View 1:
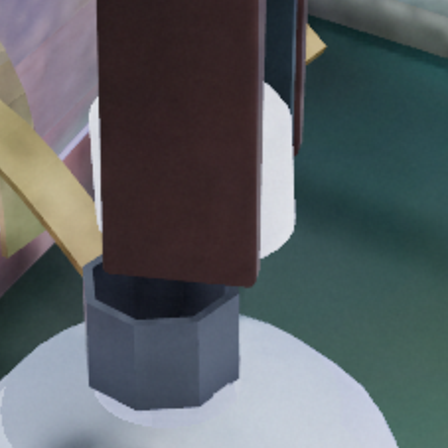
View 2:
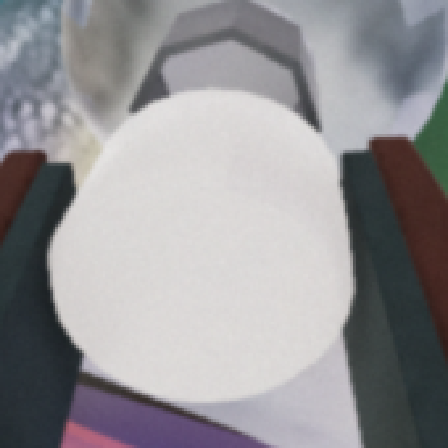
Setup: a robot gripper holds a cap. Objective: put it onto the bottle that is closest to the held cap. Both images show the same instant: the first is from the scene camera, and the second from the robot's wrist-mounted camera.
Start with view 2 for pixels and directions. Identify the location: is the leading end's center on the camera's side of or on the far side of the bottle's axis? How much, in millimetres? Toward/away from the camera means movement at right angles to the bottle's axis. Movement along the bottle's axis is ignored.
far side, 5 mm
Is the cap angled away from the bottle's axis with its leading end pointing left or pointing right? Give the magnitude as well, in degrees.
left, 4°
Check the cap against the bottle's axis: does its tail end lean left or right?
right
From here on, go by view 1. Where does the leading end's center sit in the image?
(195, 218)
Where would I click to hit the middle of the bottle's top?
(159, 279)
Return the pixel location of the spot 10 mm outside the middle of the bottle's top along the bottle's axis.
(158, 221)
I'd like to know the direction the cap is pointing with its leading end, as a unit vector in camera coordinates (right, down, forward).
[-0.01, 0.85, 0.52]
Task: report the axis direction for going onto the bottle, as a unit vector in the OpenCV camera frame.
[0.02, 0.82, 0.57]
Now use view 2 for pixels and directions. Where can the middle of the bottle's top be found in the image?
(225, 119)
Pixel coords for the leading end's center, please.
(216, 205)
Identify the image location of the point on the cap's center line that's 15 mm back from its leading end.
(210, 289)
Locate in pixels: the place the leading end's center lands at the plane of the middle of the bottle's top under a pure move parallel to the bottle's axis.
(225, 159)
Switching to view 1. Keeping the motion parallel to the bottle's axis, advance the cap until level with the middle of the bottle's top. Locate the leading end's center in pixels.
(196, 283)
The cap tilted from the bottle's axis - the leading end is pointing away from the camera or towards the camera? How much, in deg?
towards, 3°
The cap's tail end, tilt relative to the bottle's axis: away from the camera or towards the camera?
away
